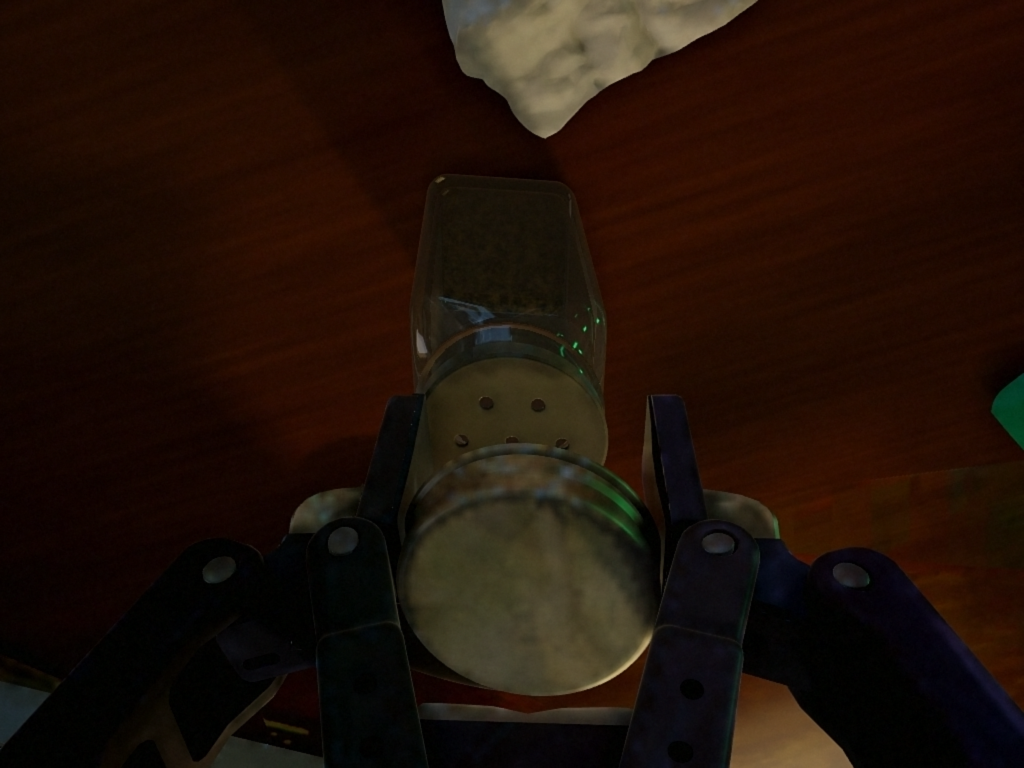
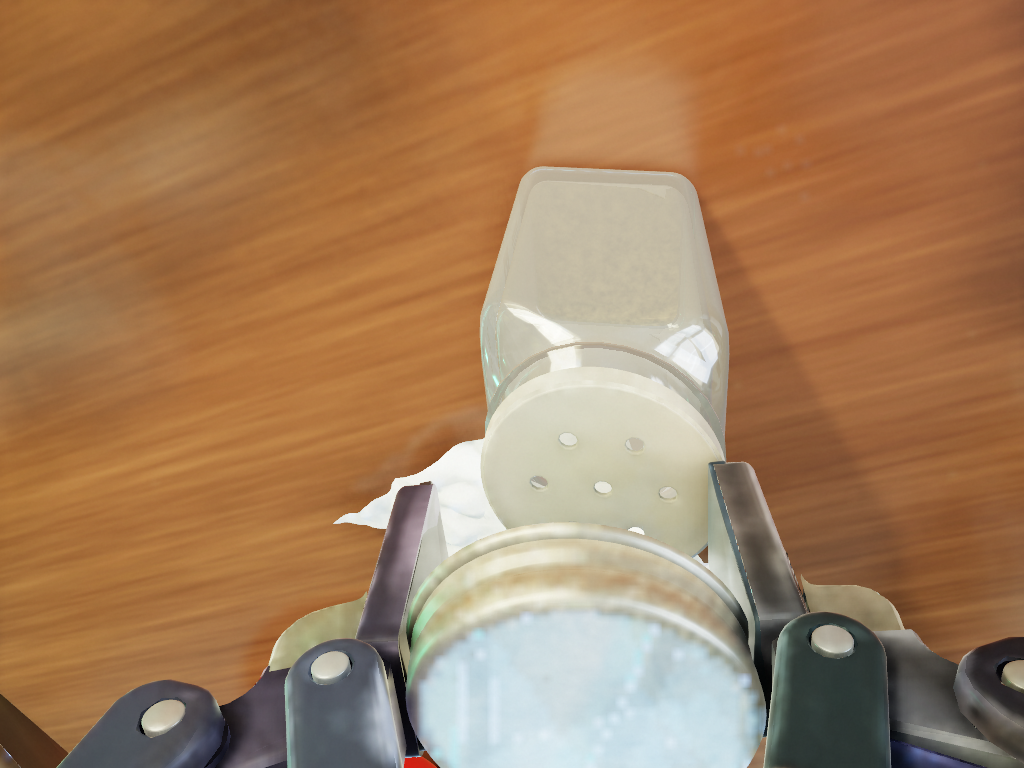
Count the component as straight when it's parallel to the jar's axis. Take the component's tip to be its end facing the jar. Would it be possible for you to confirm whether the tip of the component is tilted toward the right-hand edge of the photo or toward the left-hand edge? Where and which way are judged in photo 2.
It is tilted toward the left-hand edge.
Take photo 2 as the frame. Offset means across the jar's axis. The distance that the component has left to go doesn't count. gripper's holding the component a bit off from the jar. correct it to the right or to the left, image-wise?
to the right
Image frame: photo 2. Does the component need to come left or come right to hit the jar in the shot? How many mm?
Right, 2.1 mm
